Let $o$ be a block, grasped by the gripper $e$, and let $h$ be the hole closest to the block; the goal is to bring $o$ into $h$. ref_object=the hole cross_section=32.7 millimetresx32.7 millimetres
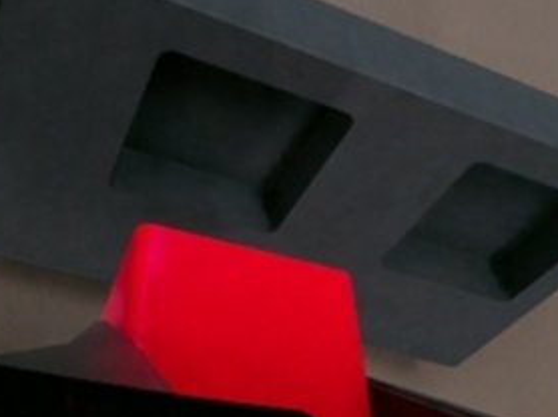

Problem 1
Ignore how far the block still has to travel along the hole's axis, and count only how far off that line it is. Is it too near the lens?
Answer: No
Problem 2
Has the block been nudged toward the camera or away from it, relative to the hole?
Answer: Away from it
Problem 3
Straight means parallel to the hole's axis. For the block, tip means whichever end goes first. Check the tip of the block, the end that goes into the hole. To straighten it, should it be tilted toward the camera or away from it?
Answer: Toward the camera
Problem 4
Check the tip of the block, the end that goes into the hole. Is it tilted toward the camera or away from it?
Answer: Away from it
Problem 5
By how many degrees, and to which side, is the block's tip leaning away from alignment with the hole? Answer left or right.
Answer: 2 degrees, left
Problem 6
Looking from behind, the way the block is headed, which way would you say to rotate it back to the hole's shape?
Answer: Clockwise.
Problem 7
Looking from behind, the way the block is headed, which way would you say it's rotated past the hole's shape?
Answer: Counterclockwise.
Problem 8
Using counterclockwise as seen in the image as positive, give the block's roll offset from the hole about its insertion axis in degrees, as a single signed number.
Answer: 2
